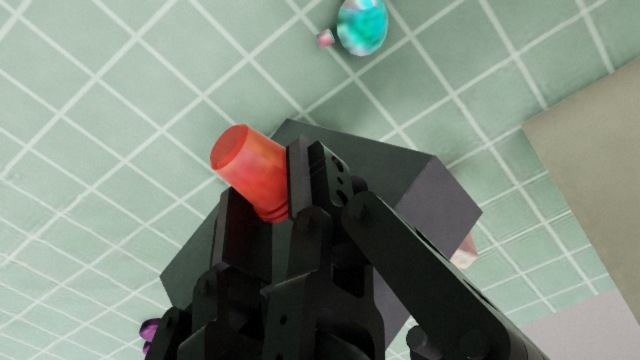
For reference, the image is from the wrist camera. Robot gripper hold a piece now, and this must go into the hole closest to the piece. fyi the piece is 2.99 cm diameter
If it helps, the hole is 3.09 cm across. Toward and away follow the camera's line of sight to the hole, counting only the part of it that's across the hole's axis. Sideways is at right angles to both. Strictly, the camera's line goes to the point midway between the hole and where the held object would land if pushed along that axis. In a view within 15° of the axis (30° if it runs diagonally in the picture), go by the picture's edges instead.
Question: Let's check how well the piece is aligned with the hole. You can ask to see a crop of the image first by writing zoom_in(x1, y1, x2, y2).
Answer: zoom_in(160, 60, 420, 320)
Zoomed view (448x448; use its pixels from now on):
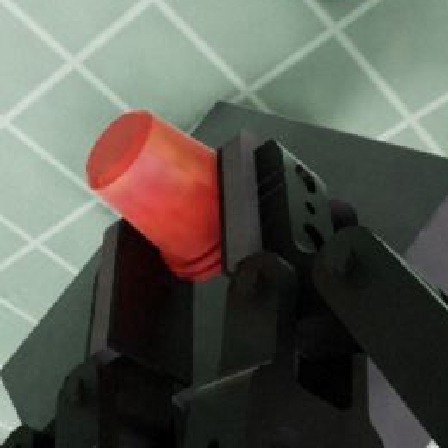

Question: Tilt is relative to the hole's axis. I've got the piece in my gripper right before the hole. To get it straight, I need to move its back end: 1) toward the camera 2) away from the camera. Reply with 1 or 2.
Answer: 2

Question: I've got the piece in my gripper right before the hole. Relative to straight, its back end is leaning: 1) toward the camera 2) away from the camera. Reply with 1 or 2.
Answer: 1

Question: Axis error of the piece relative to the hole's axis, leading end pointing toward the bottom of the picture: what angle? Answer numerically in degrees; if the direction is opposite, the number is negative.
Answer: -4

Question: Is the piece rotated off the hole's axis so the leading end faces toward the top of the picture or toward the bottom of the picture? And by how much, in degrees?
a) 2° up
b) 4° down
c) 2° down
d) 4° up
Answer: d

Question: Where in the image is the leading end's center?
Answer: (218, 222)

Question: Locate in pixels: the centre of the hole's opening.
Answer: (306, 250)

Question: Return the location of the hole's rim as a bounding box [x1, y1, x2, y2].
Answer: [258, 199, 358, 305]

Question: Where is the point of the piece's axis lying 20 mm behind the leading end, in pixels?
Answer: (153, 174)

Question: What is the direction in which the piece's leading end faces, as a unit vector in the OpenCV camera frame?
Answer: [0.64, 0.51, 0.57]

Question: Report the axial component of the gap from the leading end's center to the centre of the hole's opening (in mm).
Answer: 24.8 mm

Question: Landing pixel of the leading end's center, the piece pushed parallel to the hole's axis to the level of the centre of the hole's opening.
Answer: (287, 281)
